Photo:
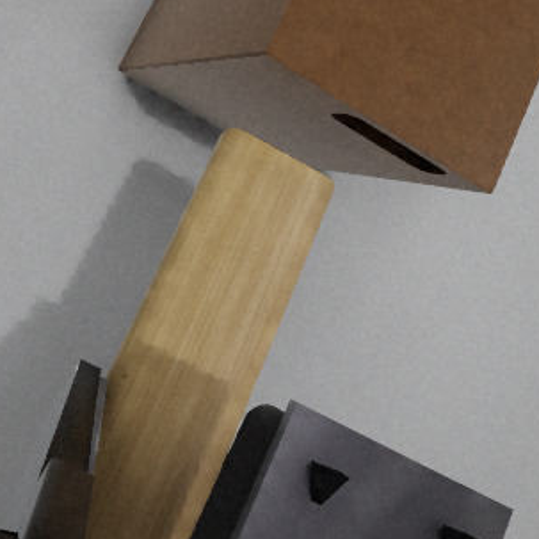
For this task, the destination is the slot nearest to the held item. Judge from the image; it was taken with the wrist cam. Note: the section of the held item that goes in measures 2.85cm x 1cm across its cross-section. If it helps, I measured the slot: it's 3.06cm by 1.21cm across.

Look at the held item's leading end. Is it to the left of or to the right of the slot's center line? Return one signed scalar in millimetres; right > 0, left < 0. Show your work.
Leading end at [280, 156], slot at [389, 144]
Gap along the axis ≈ 13.4 mm
Pushed straight in, it lands at [305, 104]
Its miss has a component of 93.1 px left
Scale that way ≈ 4.38 px/mm
Offset = 93.1 / 4.38 = 21.3 mm
So: -21.3
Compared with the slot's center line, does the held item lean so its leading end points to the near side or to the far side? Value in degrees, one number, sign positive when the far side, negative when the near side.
10
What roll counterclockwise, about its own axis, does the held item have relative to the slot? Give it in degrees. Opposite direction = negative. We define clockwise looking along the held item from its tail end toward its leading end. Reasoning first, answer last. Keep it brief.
Across its leading end, its midline runs from [226, 126] to [332, 184]
Matched to the slot, that would run from [231, 124] to [326, 186]
So it's rolled about 11° counterclockwise
So: 11
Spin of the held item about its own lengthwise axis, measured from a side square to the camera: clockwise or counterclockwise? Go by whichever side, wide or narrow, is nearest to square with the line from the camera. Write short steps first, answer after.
Across its leading end, its midline runs from [226, 126] to [332, 184]
Square to the camera, that would run from [223, 131] to [337, 181]
So it's rolled about 15° clockwise
So: clockwise
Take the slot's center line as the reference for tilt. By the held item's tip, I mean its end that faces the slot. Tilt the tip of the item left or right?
Right
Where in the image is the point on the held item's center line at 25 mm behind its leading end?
[236, 256]
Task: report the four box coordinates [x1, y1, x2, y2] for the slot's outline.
[331, 113, 445, 174]
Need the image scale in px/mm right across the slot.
4.4
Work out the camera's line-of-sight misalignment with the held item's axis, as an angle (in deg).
71
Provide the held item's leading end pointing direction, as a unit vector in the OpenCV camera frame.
[0.39, -0.84, 0.39]
